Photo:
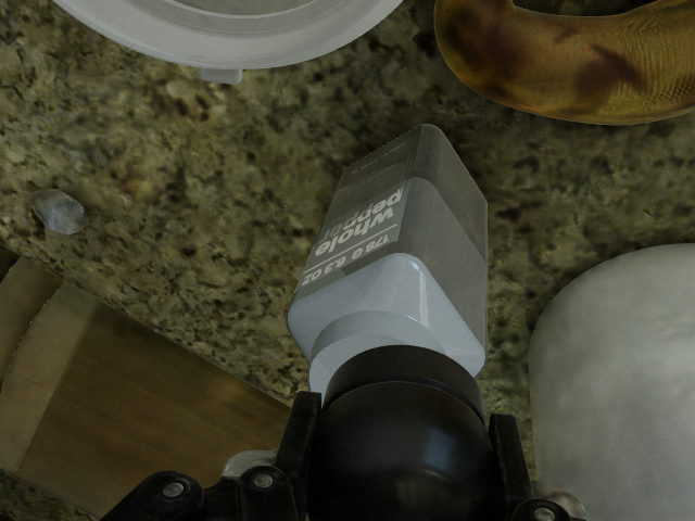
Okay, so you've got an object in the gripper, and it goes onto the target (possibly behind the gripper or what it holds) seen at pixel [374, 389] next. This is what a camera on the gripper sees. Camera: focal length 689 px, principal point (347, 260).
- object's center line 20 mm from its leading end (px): (400, 457)
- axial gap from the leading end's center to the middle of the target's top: 4.4 mm
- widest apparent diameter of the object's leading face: 159 px
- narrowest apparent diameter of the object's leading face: 118 px
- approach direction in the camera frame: [0.16, -0.53, 0.83]
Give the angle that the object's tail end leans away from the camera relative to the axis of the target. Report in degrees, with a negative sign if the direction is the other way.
-1
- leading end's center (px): (403, 406)
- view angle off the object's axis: 44°
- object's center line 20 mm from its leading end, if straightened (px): (396, 457)
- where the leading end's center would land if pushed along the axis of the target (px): (404, 396)
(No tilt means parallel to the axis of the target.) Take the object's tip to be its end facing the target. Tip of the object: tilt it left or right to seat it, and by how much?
Right by 3°
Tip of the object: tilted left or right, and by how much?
Left by 3°
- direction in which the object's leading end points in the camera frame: [0.10, -0.53, 0.84]
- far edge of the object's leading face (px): (393, 461)
